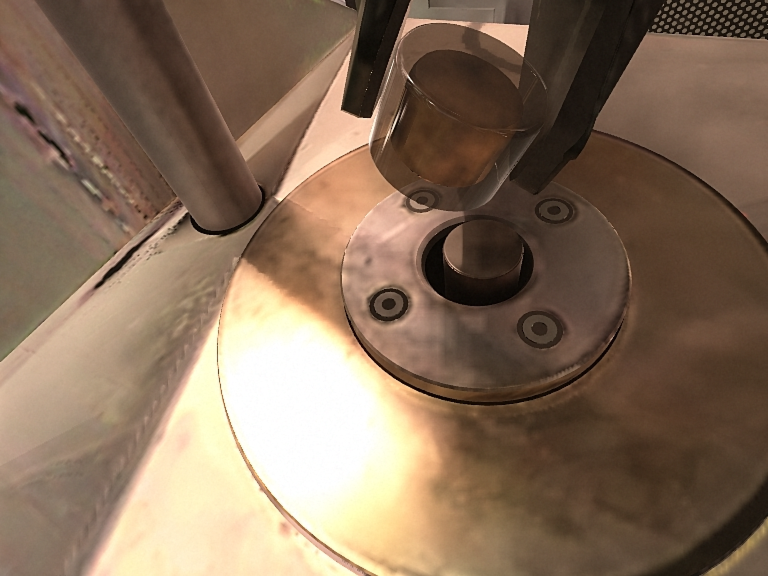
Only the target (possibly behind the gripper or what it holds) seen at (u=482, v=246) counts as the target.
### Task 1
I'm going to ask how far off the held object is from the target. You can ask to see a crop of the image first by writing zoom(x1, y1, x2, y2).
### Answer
zoom(310, 0, 630, 320)
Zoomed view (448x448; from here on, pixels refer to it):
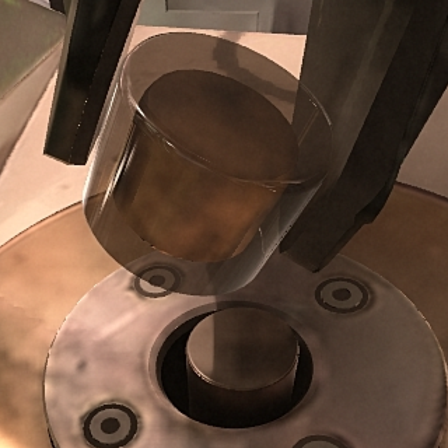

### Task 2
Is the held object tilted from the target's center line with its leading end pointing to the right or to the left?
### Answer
Left

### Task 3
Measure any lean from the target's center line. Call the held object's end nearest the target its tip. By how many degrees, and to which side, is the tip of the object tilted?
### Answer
25° to the left

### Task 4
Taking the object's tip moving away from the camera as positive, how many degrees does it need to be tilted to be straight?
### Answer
-4°

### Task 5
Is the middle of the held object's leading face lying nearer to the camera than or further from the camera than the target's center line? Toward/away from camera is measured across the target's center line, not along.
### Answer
Nearer

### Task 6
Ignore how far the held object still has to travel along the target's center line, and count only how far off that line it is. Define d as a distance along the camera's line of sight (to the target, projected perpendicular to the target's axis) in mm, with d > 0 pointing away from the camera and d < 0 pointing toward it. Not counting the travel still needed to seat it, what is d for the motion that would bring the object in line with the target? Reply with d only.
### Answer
3.4

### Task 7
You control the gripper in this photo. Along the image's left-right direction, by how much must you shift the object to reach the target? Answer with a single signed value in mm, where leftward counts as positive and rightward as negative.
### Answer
-9.2 mm

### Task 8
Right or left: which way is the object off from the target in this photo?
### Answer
It's off to the left.
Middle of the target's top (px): (241, 345)
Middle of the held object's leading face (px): (175, 221)
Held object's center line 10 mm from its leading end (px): (207, 156)
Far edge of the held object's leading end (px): (180, 160)
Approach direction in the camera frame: [0.15, 0.58, 0.80]
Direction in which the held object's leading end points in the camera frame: [-0.26, 0.47, 0.84]
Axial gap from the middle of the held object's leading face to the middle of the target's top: 28.0 mm
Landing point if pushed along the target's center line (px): (184, 362)
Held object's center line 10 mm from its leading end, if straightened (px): (170, 148)
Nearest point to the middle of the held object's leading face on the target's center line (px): (249, 200)
